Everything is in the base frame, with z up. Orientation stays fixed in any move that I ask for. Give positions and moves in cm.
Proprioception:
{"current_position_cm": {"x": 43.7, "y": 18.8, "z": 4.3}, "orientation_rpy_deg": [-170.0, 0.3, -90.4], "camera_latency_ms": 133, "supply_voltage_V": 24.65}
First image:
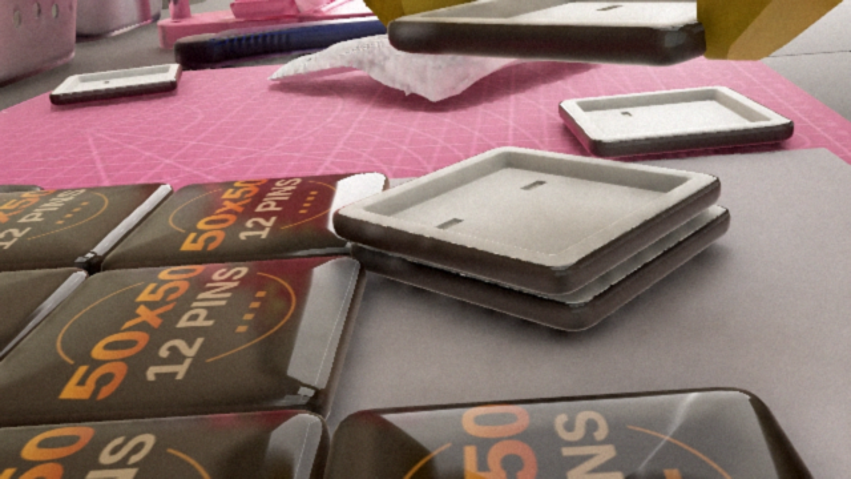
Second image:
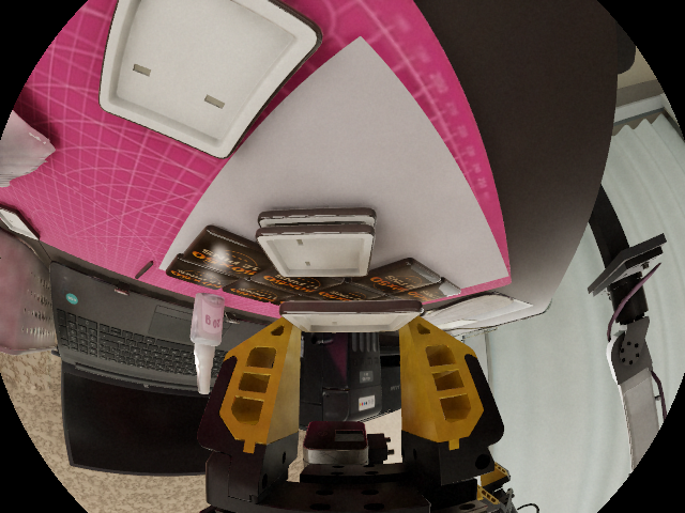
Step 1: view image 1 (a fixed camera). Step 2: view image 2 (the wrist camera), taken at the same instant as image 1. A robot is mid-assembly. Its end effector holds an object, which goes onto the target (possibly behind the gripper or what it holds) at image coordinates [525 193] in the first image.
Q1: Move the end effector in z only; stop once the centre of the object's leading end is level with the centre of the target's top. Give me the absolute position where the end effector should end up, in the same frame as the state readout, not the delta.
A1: {"x": 43.7, "y": 18.8, "z": 1.7}
